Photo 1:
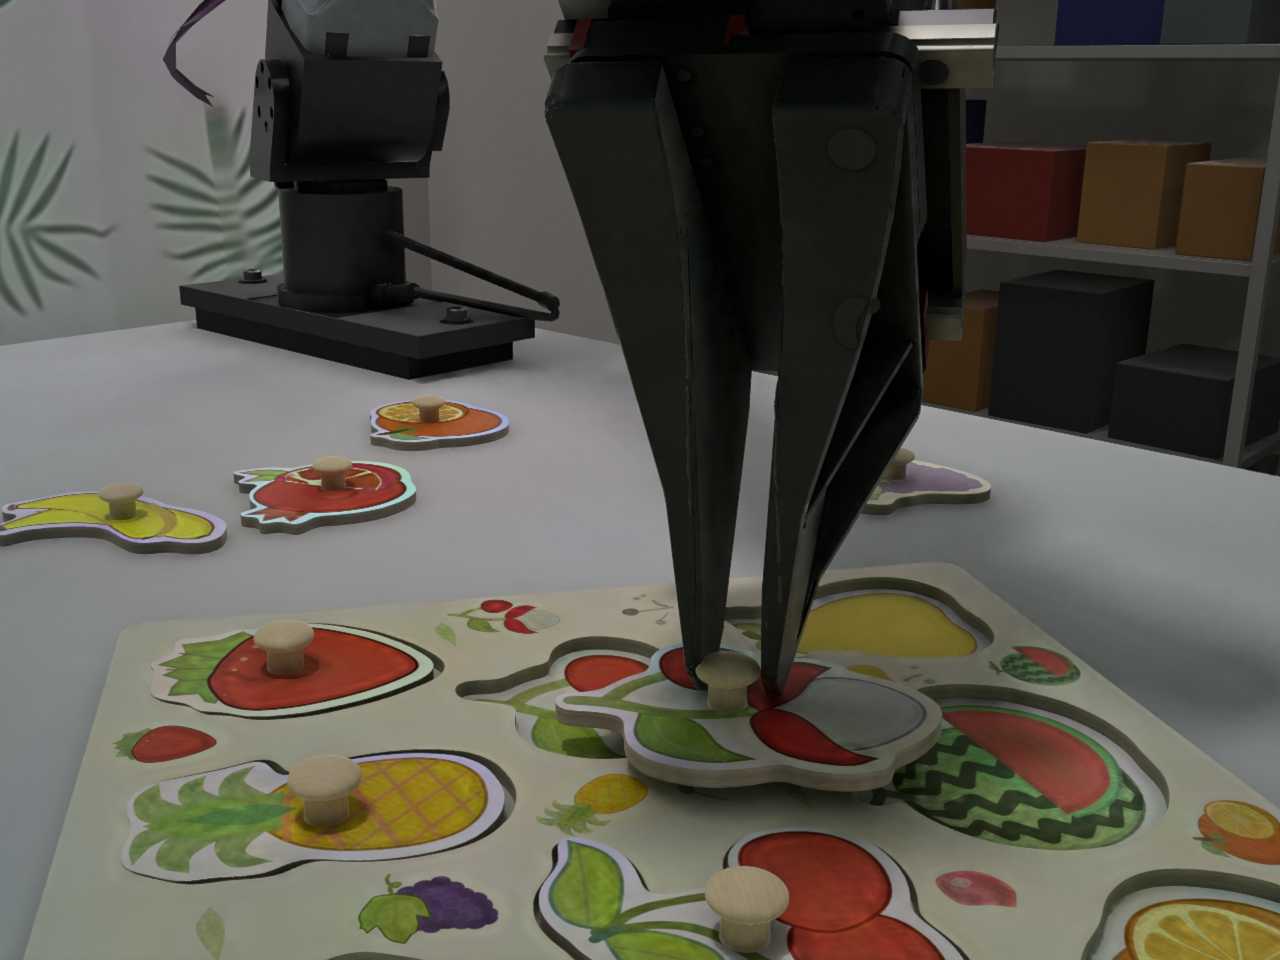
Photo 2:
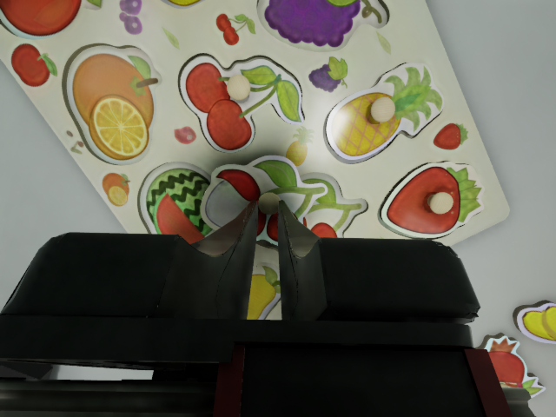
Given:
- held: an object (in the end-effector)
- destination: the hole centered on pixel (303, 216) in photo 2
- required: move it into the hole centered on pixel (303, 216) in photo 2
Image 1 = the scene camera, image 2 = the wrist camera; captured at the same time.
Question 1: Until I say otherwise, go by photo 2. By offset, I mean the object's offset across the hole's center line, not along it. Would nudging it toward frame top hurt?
Yes
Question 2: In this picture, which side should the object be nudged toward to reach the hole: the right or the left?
It should be nudged toward the right.
